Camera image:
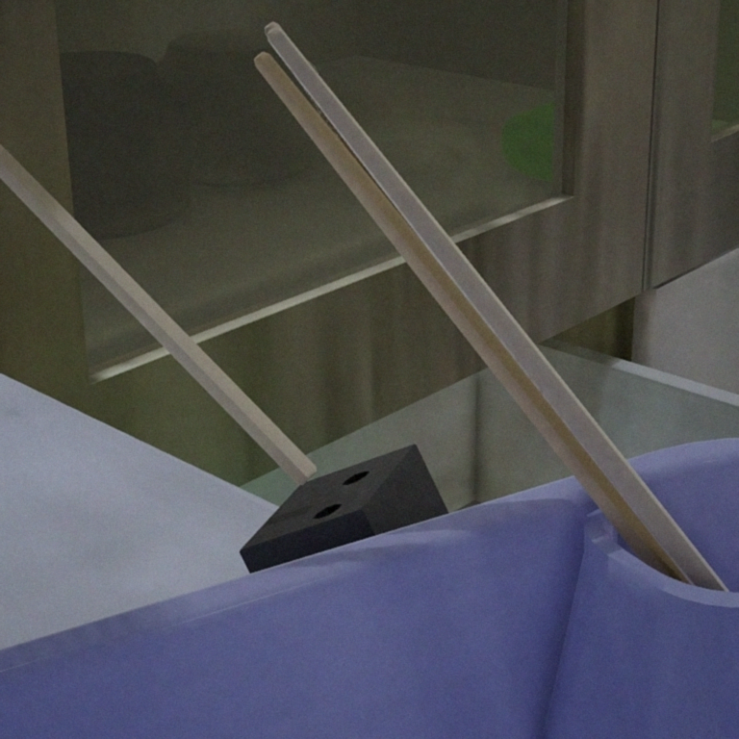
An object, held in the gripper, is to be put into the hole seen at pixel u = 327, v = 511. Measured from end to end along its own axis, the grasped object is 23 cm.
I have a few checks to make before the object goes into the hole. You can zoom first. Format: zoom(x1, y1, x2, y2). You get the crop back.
zoom(230, 380, 400, 550)
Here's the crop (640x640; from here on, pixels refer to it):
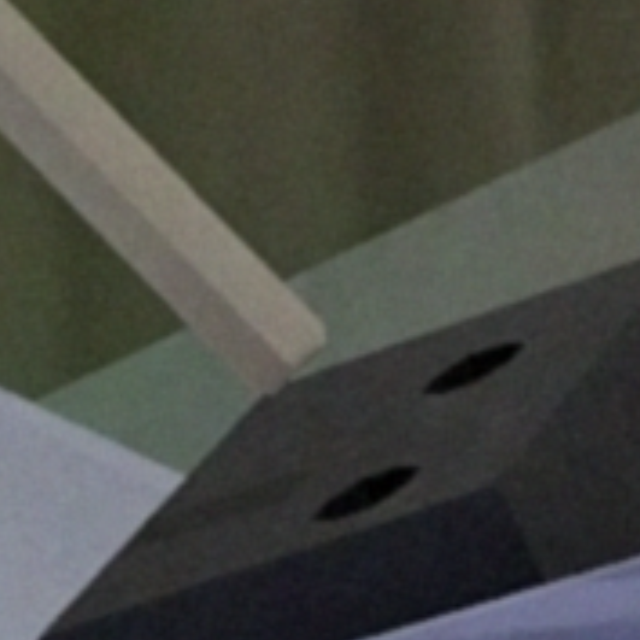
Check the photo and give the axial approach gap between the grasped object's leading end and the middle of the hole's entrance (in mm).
7.3
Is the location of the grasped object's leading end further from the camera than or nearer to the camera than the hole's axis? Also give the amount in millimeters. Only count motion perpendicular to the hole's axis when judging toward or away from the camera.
9.5 mm further
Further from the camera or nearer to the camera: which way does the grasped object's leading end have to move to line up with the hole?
nearer
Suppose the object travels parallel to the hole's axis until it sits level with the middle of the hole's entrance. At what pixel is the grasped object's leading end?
(346, 464)
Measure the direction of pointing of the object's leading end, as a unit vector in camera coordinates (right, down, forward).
[0.70, 0.71, -0.06]
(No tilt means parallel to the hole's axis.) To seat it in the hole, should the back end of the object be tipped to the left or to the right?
right
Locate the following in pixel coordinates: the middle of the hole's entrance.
(366, 493)
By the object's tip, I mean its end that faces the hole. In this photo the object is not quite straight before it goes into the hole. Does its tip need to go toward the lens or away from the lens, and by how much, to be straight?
Away from the lens, 15°
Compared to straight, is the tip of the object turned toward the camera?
Yes
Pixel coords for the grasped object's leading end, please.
(298, 368)
